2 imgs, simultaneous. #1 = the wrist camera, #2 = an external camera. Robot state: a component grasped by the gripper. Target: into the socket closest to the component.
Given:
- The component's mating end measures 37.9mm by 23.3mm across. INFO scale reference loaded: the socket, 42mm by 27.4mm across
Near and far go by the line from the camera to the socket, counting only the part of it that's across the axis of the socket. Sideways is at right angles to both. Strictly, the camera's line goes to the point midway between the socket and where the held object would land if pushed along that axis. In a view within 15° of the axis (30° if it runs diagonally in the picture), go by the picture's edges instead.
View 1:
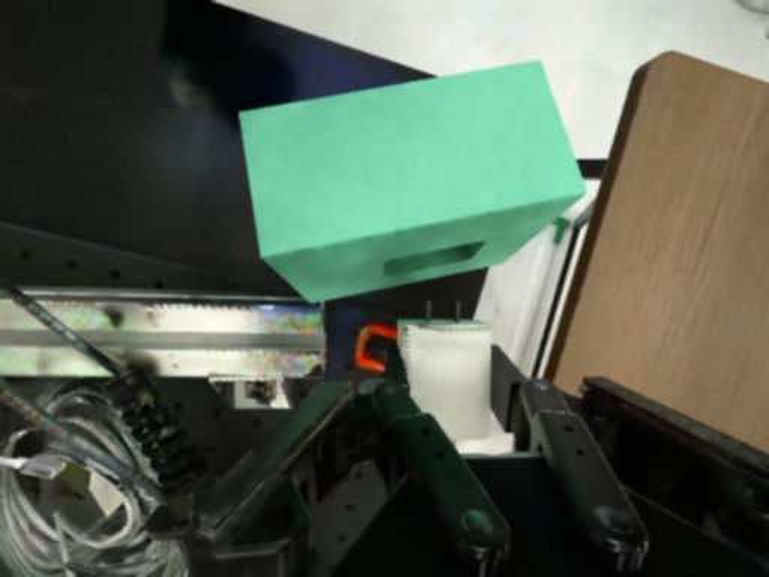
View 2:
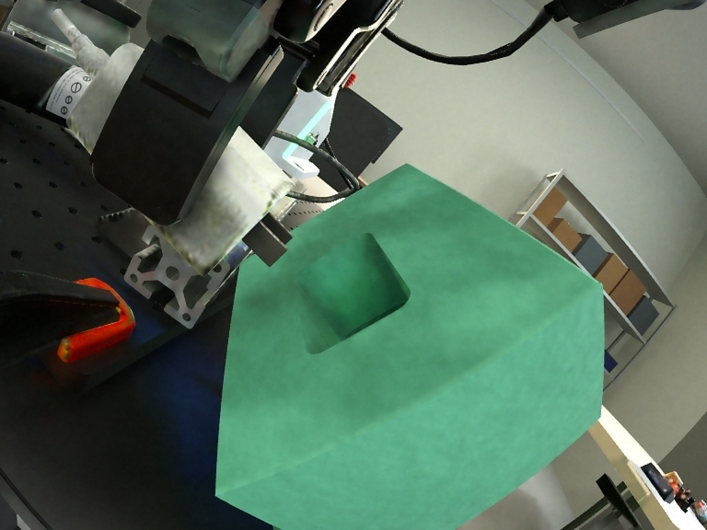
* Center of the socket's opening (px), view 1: [431, 260]
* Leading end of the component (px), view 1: [442, 301]
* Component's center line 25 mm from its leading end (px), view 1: [442, 358]
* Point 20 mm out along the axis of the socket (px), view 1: [443, 305]
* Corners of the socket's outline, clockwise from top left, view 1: [383, 260], [488, 239], [471, 259], [383, 277]
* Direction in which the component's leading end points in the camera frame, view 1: [0.01, -1.00, 0.00]
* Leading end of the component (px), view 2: [282, 251]
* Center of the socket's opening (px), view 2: [342, 284]
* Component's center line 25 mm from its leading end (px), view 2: [209, 176]
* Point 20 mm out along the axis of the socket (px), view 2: [302, 223]
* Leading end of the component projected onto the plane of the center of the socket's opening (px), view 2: [319, 301]
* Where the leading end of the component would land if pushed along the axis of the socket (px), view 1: [433, 264]

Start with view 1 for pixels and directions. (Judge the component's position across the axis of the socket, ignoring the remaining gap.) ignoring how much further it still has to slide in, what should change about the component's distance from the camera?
make it closer

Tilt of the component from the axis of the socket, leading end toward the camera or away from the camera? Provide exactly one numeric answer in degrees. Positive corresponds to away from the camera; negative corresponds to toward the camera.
-9.6

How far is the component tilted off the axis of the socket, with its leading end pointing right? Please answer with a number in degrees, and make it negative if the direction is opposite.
14.4

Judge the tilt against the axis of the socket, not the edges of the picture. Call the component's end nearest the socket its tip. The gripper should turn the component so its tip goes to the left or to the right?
So the tip goes to the left.
